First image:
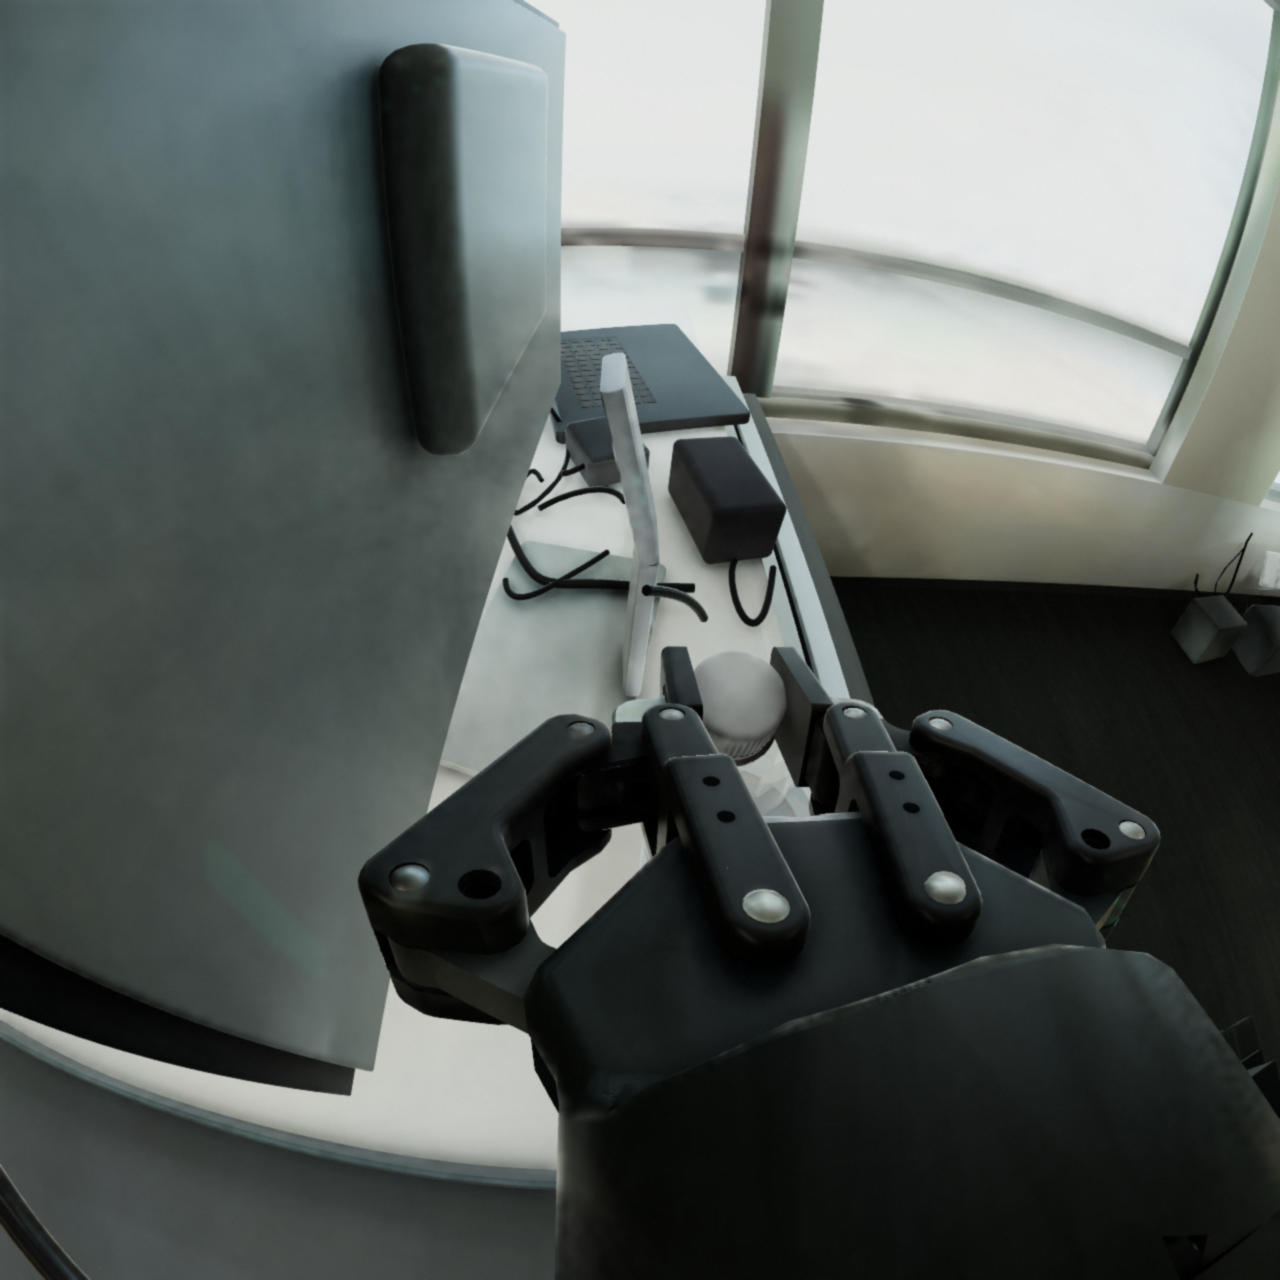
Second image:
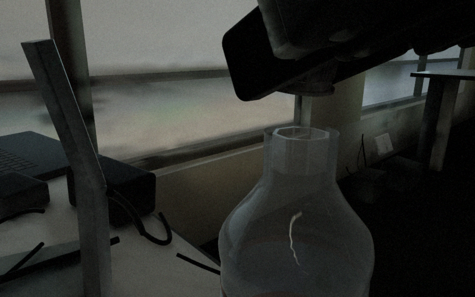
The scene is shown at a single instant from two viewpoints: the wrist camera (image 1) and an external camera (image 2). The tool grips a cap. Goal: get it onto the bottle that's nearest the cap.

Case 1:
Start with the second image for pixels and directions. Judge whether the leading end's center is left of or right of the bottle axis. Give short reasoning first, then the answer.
Leading end at [291, 85], bottle at [301, 133]
Gap along the axis ≈ 18.5 mm
Pushed straight on, it lands at [288, 140]
Its miss has a component of 12.5 px left
Scale that way ≈ 2.86 px/mm
Offset = 12.5 / 2.86 = 4.4 mm
Answer: left
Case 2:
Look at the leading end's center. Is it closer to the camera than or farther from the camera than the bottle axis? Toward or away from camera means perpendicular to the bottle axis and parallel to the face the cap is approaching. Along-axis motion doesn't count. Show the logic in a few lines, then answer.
The second image: leading end at [291, 85], bottle at [301, 133]
The first image: leading end at [727, 720], bottle at [754, 746]
Let g be the gap along the axis, d the offset away from the second image's camera, and s the offset to the right in the second image
s ≈ -4.4 mm
In the second image it looks 15.2 mm out along the axis: 0.97 g + 0.24 d = 15.2
In the first image it looks 4.3 mm out along the axis: 0.58 g + 0.72 d - 0.39 s = 4.3
Solving: g = 18.5 mm, d = -11.3 mm
Answer: closer
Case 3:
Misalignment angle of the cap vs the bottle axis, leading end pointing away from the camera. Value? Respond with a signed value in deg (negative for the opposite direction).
6
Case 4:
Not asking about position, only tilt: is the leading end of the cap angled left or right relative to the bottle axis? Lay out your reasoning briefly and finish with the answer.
Leading end at [291, 85]
10 mm back along its center line: [297, 53]
If it were straight, that would be at [292, 53]
The difference has a component of 4.7 px right
At about 3.23 px/mm, that's 4.7 / 3.23 = 1.5 mm
Its back end leans asin(1.5 / 10) = 9° that way, so its leading end points left
Answer: left
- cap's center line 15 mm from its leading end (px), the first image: [737, 694]
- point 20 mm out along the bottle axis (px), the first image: [767, 706]
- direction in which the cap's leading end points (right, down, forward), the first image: [-0.05, 0.54, 0.84]
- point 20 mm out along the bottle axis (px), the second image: [304, 77]
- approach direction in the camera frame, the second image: [-0.01, 0.96, 0.29]
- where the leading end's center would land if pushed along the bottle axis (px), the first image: [717, 757]
